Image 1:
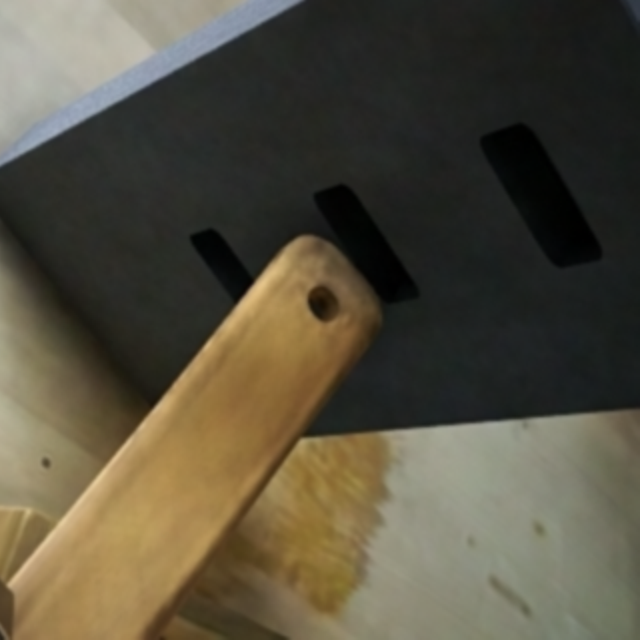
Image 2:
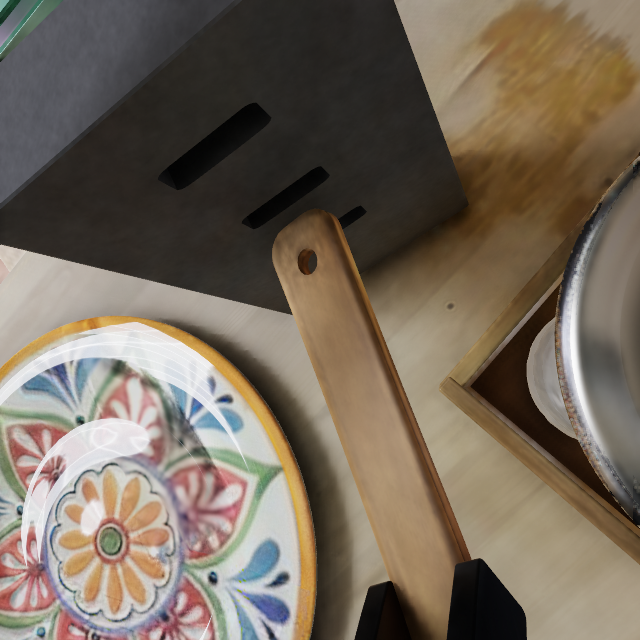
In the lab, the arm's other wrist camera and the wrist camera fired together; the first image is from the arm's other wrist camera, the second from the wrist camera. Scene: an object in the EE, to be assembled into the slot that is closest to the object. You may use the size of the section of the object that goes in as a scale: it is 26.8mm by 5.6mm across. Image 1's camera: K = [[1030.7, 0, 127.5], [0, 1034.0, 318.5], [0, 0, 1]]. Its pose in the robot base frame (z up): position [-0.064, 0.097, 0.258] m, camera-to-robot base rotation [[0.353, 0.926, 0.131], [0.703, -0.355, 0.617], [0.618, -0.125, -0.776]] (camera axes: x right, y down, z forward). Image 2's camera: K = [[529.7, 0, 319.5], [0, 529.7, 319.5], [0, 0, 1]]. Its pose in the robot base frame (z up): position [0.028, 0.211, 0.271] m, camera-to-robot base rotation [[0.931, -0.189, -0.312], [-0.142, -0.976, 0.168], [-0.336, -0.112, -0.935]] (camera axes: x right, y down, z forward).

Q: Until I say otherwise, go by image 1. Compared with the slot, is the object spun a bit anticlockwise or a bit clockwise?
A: anticlockwise
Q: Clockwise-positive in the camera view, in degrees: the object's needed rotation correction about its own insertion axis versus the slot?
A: 15.0°
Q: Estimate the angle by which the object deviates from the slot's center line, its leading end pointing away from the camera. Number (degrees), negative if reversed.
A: 6.7
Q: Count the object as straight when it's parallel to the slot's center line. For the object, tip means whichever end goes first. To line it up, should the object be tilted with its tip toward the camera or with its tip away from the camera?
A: Tilt it 6.7° with its tip toward the camera.
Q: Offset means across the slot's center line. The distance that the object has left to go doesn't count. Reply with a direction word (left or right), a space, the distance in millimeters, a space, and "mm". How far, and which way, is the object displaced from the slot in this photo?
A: left 1 mm
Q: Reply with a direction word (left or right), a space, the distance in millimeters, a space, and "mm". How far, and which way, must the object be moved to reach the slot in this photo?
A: right 1 mm
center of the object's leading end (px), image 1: (345, 271)
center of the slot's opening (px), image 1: (366, 246)
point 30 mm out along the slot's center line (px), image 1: (305, 333)
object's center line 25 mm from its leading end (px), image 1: (293, 335)
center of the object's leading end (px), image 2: (297, 223)
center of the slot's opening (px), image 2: (285, 199)
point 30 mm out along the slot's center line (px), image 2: (325, 274)
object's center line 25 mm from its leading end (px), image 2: (322, 289)
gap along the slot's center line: 9 mm
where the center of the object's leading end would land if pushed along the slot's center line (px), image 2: (285, 200)
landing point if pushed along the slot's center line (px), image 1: (363, 245)
